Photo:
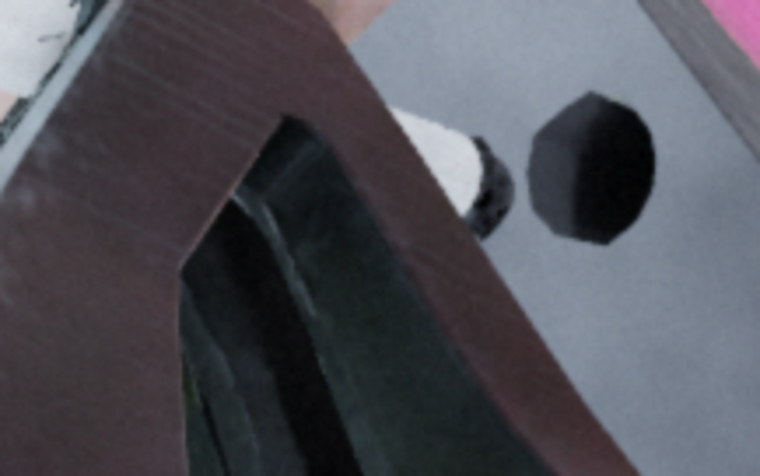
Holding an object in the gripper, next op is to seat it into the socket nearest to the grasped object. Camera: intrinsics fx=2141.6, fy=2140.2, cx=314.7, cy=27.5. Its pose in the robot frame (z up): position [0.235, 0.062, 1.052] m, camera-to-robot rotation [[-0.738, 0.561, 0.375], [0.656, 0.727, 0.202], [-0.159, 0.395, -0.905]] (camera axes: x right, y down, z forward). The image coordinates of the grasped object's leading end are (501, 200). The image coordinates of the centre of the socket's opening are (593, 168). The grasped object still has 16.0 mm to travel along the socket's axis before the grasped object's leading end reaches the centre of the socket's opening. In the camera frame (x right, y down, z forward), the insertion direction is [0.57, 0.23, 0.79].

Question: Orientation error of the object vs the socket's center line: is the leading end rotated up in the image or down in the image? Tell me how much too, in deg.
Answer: 0 degrees
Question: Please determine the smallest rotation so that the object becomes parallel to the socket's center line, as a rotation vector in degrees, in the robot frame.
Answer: [-11, -6, -6]
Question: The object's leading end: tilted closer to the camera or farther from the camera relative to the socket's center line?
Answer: Closer
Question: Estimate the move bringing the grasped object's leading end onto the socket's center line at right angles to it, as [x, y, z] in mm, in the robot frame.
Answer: [-1.2, -3.7, -3.7]
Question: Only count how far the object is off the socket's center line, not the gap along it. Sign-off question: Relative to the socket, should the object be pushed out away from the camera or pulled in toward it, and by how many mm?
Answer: Out away from the camera, 3 mm
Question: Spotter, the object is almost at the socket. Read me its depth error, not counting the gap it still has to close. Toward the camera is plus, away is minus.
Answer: +3 mm
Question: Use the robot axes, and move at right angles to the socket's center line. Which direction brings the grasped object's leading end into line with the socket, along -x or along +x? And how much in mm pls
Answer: -x, 1 mm
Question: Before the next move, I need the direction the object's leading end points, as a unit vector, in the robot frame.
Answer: [-0.16, 0.81, -0.56]
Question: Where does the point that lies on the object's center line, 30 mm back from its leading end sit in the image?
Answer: (153, 81)
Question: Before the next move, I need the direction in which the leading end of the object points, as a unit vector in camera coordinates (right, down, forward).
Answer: [0.74, 0.28, 0.61]
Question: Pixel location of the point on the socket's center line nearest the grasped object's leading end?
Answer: (484, 127)
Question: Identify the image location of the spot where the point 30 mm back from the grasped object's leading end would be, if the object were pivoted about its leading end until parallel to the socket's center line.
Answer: (234, 113)
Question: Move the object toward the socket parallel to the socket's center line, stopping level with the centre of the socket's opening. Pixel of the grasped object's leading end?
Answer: (611, 235)
